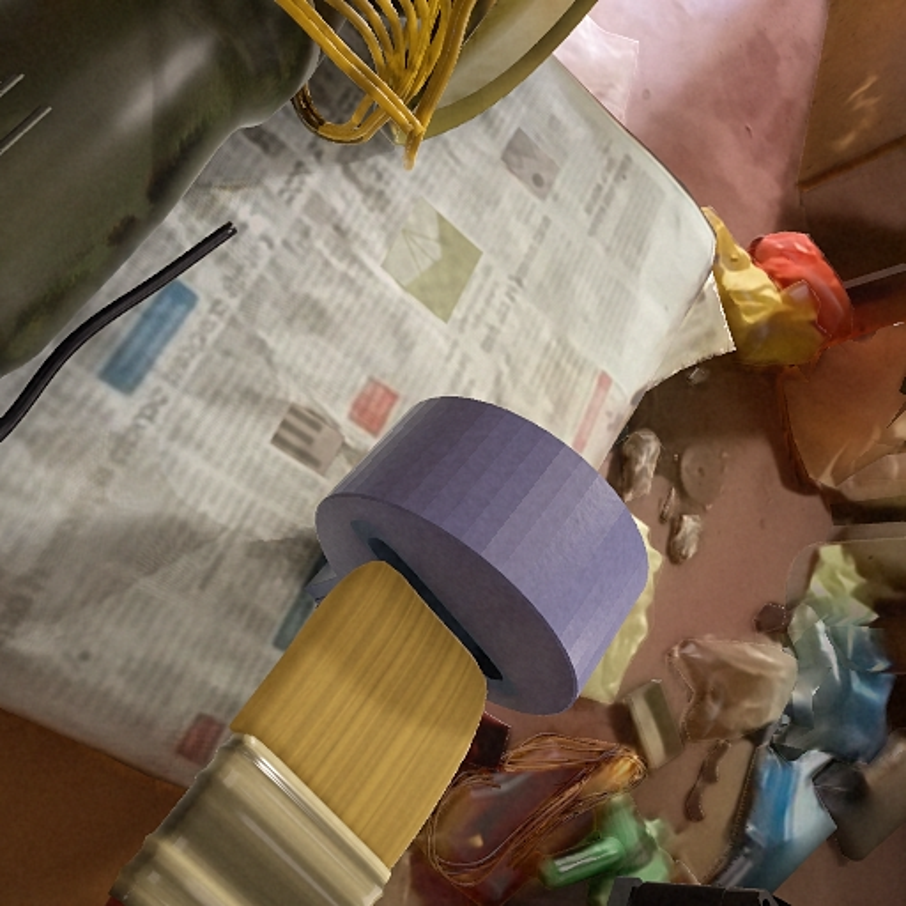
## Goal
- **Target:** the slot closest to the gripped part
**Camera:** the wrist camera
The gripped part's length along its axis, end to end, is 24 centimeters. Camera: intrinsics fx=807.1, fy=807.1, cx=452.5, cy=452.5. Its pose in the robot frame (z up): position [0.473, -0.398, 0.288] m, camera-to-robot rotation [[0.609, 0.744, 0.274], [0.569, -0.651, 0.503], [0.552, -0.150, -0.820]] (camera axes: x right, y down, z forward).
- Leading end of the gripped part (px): [437, 617]
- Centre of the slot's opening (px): [436, 611]
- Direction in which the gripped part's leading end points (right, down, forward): [0.50, -0.62, 0.61]
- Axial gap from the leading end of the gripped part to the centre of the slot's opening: 3.2 mm
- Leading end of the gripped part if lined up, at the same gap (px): [430, 619]
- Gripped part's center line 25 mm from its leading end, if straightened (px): [384, 687]
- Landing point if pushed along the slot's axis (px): [444, 609]

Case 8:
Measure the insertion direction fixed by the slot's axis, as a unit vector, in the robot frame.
[0.00, 1.00, 0.00]

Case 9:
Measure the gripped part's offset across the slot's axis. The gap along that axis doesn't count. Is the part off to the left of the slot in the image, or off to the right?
It's off to the right.

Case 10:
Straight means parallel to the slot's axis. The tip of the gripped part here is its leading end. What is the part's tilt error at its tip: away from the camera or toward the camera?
The tip is off by 7° away from the camera.

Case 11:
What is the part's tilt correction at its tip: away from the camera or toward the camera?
The tip needs 7° toward the camera.

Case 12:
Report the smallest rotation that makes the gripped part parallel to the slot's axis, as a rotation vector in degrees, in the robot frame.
[7, 0, 1]

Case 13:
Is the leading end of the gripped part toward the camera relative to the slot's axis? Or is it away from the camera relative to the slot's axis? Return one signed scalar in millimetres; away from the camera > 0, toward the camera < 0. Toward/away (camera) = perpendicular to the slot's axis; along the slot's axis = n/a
-5.2
